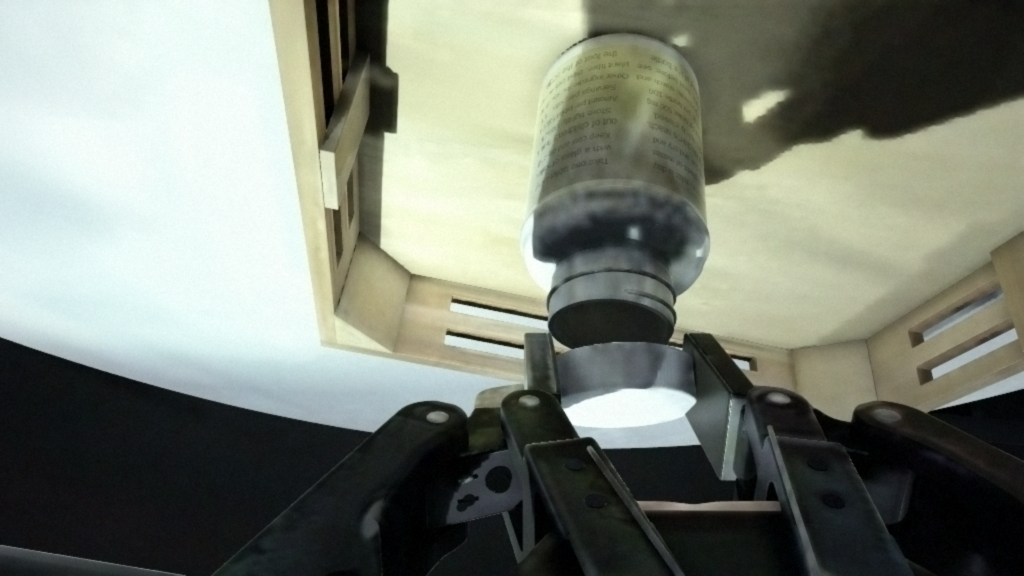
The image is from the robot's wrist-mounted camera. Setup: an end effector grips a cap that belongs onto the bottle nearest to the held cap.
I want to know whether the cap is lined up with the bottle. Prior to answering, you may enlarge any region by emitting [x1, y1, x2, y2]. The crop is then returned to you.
[500, 240, 740, 480]
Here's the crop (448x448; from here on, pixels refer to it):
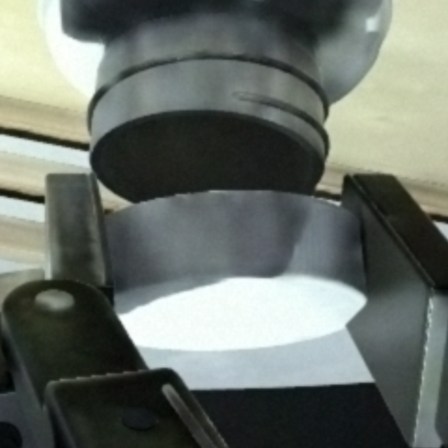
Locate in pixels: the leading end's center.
[218, 239]
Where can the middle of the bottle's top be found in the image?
[204, 168]
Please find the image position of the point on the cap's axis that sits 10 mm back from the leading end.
[223, 307]
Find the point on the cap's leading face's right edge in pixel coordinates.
[361, 233]
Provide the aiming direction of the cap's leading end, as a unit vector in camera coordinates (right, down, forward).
[0.00, -0.90, 0.44]
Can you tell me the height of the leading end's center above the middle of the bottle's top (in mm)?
11.6
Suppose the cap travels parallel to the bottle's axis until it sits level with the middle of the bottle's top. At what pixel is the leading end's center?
[220, 168]
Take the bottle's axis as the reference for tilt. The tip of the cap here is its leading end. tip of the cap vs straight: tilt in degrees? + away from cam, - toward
-6.2°
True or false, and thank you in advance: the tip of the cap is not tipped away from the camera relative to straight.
True
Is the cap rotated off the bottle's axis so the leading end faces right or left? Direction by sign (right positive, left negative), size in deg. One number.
-5.8
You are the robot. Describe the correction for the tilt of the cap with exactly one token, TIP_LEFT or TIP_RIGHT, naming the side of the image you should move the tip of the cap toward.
TIP_RIGHT
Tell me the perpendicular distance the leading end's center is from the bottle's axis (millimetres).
2.3
